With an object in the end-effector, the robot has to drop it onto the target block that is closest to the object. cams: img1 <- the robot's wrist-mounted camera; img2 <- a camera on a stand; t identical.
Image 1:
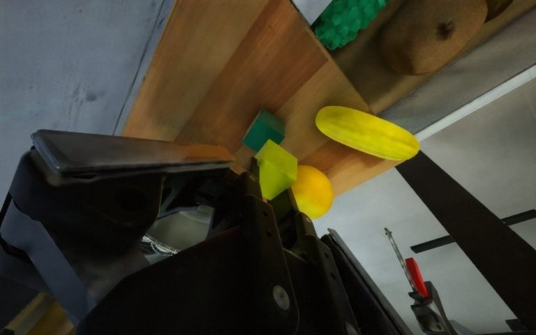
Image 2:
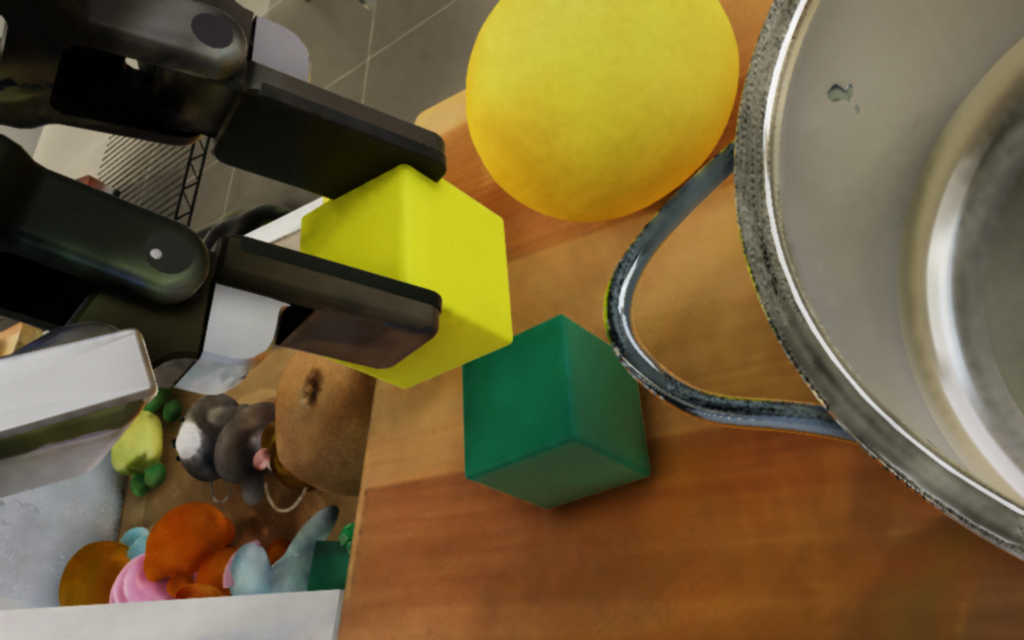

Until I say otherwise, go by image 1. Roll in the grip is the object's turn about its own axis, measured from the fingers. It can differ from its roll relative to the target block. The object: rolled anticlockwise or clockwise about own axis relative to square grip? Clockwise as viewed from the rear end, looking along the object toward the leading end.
Anticlockwise
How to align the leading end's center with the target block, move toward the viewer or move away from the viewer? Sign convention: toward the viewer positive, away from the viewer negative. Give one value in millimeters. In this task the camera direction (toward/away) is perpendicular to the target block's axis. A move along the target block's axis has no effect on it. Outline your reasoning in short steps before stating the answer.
Image 1: leading end at (273, 160), target block at (262, 140)
Image 2: leading end at (455, 304), target block at (512, 395)
Let g be the gap along the axis, d the offset away from image 1's camera, and s the offset to the right in image 1
s ≈ 12.5 mm
In image 1 it looks 13.6 mm out along the axis: 0.5 g + 0.87 d - 0.07 s = 13.6
In image 2 it looks 18.8 mm out along the axis: 0.71 g - 0.31 d + 0.63 s = 18.8
Solving: g = 18.1 mm, d = 6.2 mm
Answer: 6.2
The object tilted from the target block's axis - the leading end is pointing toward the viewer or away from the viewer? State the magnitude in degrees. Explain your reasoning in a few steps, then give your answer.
Leading end at (273, 160)
20 mm back along its center line: (270, 174)
If it were straight, that would be at (271, 175)
The difference has a component of 0.2 px toward the viewer
At about 1.01 px/mm, that's 0.2 / 1.01 = 0.2 mm
Its rear end leans asin(0.2 / 20) = 1° that way, so its leading end points away from the viewer
Answer: 1° away
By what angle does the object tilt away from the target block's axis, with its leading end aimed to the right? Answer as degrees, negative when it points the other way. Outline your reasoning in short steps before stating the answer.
Leading end at (273, 160)
20 mm back along its center line: (270, 174)
If it were straight, that would be at (271, 175)
The difference has a component of 1.4 px to the left
At about 1.32 px/mm, that's 1.4 / 1.32 = 1.1 mm
Its rear end leans asin(1.1 / 20) = 3° that way, so its leading end points to the right
Answer: 3
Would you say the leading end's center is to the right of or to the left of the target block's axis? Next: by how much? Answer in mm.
12.5 mm right
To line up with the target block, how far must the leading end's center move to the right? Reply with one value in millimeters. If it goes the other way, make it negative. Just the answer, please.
-12.5
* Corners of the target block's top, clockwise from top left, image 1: (257, 118), (285, 137), (267, 159), (241, 143)
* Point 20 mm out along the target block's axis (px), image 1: (259, 152)
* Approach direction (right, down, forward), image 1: [0.10, -0.60, 0.79]
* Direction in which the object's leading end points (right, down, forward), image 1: [0.15, -0.58, 0.80]
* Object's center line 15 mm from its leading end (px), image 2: (403, 277)
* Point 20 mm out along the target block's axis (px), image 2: (447, 362)
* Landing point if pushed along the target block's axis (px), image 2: (511, 337)
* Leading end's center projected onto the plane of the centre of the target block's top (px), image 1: (275, 148)
